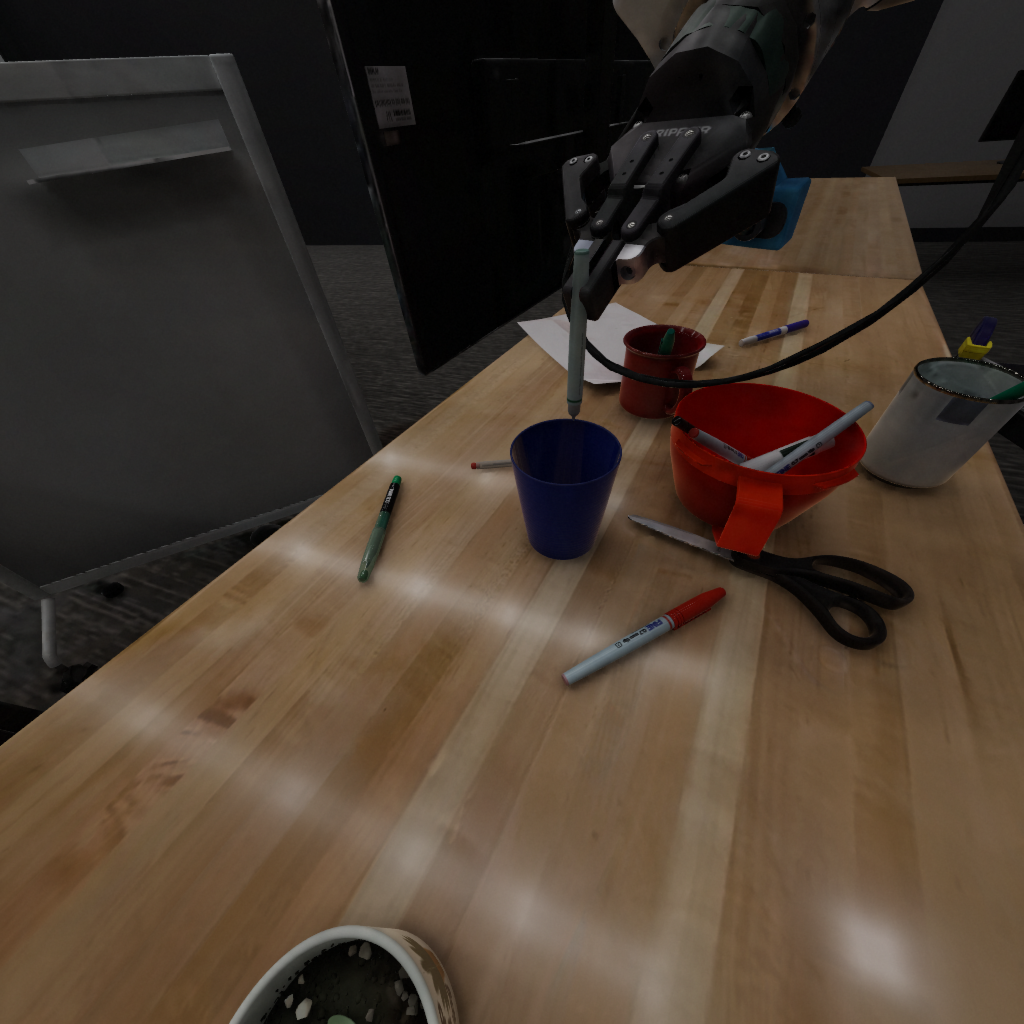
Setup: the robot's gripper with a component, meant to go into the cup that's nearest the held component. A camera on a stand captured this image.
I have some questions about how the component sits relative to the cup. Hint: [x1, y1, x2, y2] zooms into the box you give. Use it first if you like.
[490, 340, 710, 560]
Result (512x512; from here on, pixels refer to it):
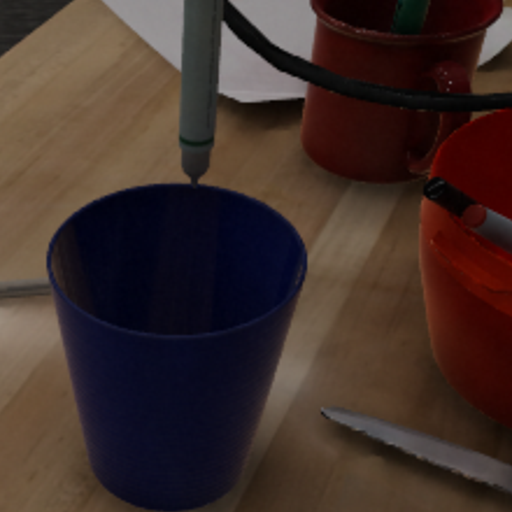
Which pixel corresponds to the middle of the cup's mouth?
[174, 252]
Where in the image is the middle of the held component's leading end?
[194, 187]
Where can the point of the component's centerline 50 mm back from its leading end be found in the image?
[202, 26]
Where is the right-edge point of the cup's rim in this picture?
[302, 255]
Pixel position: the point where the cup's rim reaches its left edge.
[51, 249]
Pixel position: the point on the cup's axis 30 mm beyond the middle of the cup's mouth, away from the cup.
[178, 168]
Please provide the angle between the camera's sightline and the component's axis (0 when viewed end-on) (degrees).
58°
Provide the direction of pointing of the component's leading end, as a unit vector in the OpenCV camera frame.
[0.07, 0.70, 0.71]
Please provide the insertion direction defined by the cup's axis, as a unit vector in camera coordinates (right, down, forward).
[0.07, 0.70, 0.71]
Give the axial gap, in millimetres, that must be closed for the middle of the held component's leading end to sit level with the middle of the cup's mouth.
17 mm
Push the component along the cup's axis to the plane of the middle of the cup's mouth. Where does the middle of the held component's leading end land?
[191, 233]
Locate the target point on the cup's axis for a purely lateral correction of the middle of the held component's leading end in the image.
[176, 206]
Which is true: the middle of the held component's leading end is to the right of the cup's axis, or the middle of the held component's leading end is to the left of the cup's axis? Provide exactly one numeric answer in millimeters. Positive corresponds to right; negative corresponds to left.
5
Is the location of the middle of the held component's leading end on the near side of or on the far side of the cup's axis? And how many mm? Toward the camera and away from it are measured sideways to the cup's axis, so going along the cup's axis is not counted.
far side, 10 mm
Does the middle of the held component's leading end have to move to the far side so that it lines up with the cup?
no
